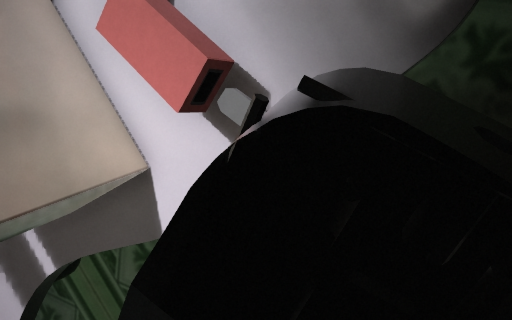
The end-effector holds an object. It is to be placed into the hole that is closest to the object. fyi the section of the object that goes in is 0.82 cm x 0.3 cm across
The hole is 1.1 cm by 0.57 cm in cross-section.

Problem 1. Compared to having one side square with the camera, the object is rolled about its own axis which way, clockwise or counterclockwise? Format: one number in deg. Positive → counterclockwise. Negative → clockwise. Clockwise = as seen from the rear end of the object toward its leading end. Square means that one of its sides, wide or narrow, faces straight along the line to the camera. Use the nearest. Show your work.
Across its leading end, its midline runs from (217, 104) to (227, 85)
Square to the camera, that would run from (215, 103) to (228, 86)
So it's rolled about 18° counterclockwise
So: 18
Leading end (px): (222, 95)
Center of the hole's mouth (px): (206, 87)
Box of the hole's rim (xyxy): [192, 71, 220, 101]
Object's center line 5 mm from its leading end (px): (234, 104)
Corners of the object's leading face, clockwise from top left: (225, 85), (229, 85), (219, 104), (215, 104)
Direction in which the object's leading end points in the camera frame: [-0.75, -0.59, 0.31]
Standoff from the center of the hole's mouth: 5.9 mm
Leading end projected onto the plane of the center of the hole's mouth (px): (210, 83)
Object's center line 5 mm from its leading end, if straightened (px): (233, 105)
